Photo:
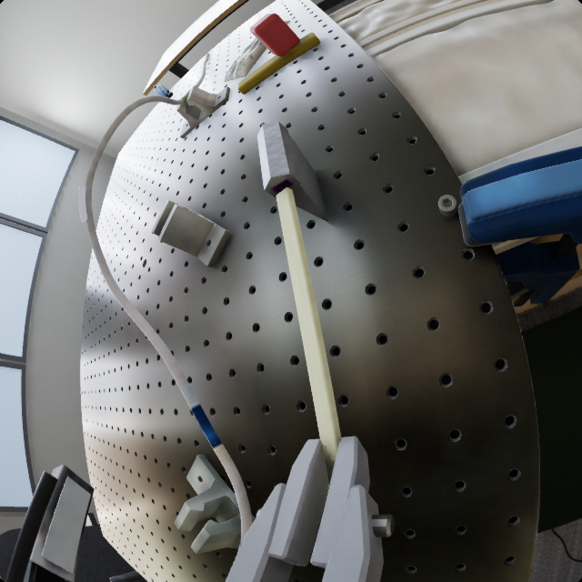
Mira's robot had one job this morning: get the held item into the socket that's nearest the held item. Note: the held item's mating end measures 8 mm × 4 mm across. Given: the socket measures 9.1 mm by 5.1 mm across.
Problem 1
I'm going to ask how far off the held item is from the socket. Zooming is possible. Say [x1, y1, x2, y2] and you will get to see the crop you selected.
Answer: [230, 150, 330, 250]
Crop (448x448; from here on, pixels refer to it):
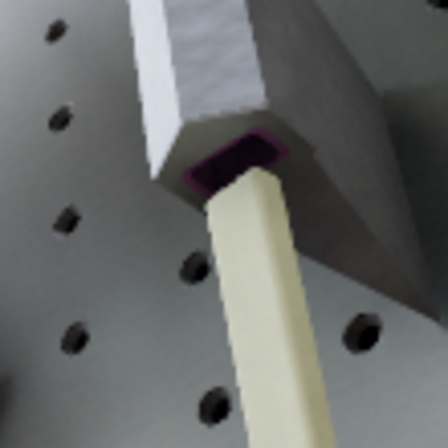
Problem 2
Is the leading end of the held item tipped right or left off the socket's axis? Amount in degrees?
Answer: Left, 1°
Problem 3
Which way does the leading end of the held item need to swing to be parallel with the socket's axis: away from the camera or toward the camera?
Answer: Away
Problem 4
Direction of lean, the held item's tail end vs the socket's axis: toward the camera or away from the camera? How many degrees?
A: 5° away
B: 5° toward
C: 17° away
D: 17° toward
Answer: A
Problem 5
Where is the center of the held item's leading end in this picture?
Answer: (241, 187)
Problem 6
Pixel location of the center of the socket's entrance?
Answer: (234, 164)
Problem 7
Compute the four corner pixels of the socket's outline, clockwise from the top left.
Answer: (185, 174), (254, 130), (284, 154), (216, 195)
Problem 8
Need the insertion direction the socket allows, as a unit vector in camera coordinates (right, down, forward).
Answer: [-0.15, -0.92, 0.35]
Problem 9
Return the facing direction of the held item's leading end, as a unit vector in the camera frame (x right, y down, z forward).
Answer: [-0.17, -0.95, 0.27]
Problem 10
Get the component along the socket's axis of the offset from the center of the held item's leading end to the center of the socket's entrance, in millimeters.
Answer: 2.9 mm
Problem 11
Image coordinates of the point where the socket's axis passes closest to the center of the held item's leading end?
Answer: (238, 184)
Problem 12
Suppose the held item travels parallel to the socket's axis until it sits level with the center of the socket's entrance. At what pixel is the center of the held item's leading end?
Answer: (237, 167)
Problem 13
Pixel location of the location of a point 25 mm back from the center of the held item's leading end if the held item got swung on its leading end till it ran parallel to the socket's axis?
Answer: (277, 387)
